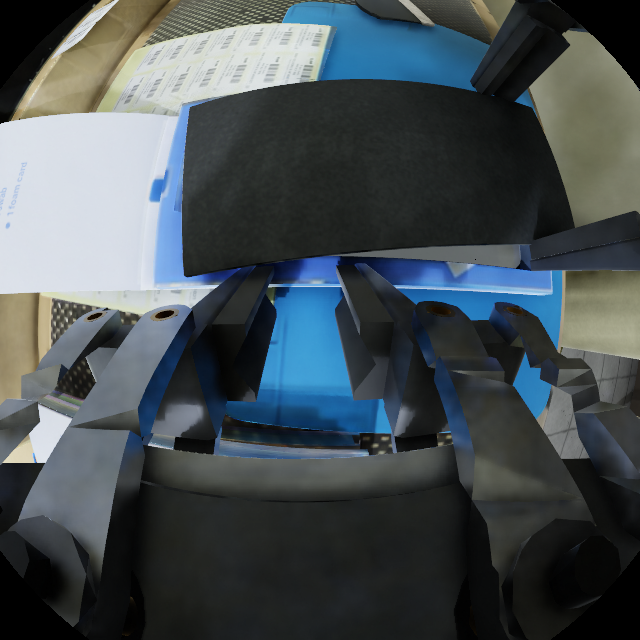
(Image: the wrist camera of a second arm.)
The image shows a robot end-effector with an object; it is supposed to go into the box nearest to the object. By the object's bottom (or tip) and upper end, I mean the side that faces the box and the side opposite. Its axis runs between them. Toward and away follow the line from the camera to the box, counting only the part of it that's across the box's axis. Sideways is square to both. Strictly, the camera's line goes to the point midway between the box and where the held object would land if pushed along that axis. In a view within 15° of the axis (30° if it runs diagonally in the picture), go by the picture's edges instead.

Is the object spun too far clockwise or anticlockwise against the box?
anticlockwise
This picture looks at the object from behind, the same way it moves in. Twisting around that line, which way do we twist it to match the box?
Clockwise.
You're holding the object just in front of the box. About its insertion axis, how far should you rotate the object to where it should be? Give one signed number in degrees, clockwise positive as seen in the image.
+7°
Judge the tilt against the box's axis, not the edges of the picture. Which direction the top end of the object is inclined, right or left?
It is inclined to the left.
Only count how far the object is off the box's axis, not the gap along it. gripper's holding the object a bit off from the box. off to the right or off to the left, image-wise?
to the right
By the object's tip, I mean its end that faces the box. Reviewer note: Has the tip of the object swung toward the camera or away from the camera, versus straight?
The tip has swung 2° away from the camera.
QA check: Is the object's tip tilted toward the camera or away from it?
The tip is tilted 2° away from the camera.
